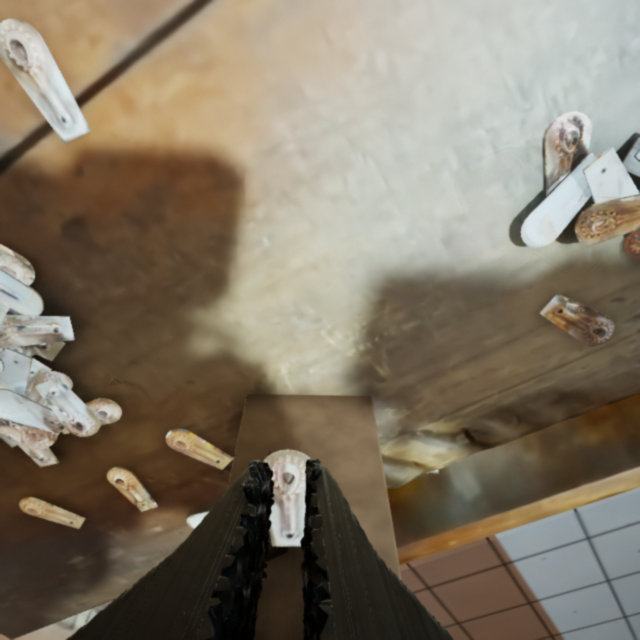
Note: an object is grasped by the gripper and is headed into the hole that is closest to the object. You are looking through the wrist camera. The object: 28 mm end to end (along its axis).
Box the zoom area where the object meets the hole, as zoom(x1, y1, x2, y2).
zoom(200, 440, 400, 640)
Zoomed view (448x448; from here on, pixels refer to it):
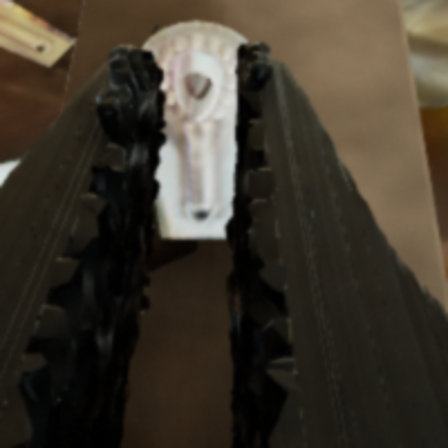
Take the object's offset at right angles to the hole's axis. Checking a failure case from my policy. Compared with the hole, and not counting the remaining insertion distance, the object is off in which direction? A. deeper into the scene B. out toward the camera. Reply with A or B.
B
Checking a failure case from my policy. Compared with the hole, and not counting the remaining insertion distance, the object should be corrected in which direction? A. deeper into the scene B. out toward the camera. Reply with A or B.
A
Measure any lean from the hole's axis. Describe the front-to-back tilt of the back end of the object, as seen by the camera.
Leaning away from the camera
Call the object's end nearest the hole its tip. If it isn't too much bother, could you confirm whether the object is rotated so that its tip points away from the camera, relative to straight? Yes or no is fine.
No
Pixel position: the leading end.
(201,235)
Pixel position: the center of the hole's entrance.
(132,255)
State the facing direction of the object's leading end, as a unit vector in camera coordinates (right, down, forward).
[-0.01, 0.91, 0.42]
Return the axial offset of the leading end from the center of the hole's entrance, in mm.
10.3 mm
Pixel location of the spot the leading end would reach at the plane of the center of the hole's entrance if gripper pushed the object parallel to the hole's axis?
(202,291)
